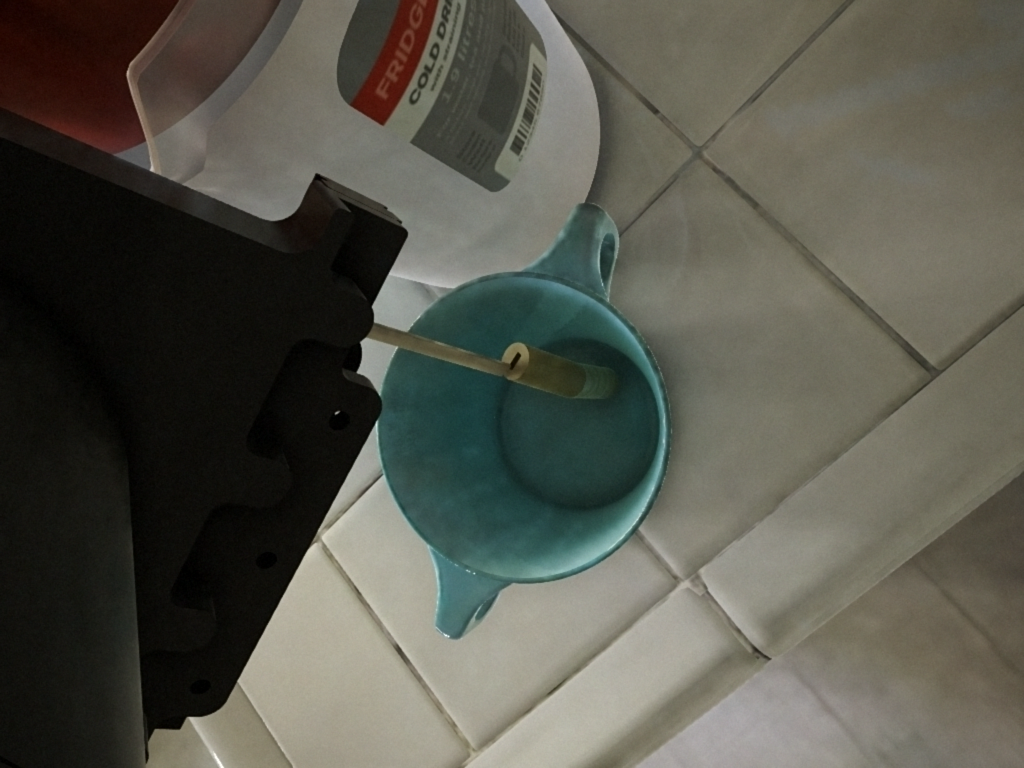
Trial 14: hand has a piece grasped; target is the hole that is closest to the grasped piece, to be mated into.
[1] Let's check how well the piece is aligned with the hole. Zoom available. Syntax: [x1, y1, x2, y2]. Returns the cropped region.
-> [440, 330, 550, 440]
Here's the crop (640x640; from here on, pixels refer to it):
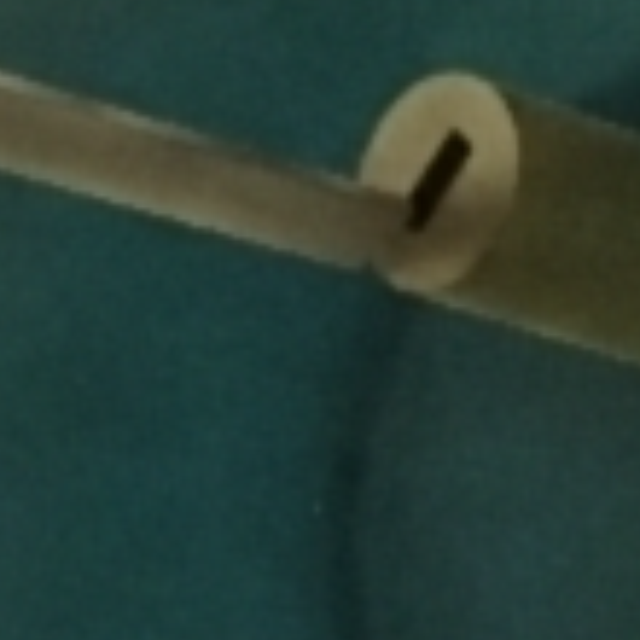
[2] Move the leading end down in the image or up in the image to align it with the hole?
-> Up
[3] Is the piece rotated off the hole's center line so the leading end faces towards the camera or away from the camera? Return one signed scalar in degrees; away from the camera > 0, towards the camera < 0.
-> +2.4
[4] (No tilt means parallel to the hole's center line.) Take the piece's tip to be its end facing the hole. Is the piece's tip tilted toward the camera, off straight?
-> No.
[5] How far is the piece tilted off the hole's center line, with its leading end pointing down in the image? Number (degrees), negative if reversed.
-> -0.7
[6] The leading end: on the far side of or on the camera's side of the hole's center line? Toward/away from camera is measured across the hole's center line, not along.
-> Far side
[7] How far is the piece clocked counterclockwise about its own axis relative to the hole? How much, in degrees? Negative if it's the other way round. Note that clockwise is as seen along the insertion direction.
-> -15.0
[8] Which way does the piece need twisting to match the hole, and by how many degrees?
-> Counterclockwise, 15.0°
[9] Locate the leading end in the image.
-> [380, 233]
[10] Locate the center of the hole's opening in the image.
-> [435, 181]
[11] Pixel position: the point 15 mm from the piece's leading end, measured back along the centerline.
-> [178, 173]
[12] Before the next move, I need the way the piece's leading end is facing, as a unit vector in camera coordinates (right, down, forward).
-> [0.67, 0.19, 0.72]
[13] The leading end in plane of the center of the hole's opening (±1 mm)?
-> Yes
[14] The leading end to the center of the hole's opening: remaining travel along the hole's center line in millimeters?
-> 0.1 mm
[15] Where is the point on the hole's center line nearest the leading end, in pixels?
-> [434, 181]
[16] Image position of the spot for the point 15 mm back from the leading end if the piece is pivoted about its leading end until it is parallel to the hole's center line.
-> [172, 167]
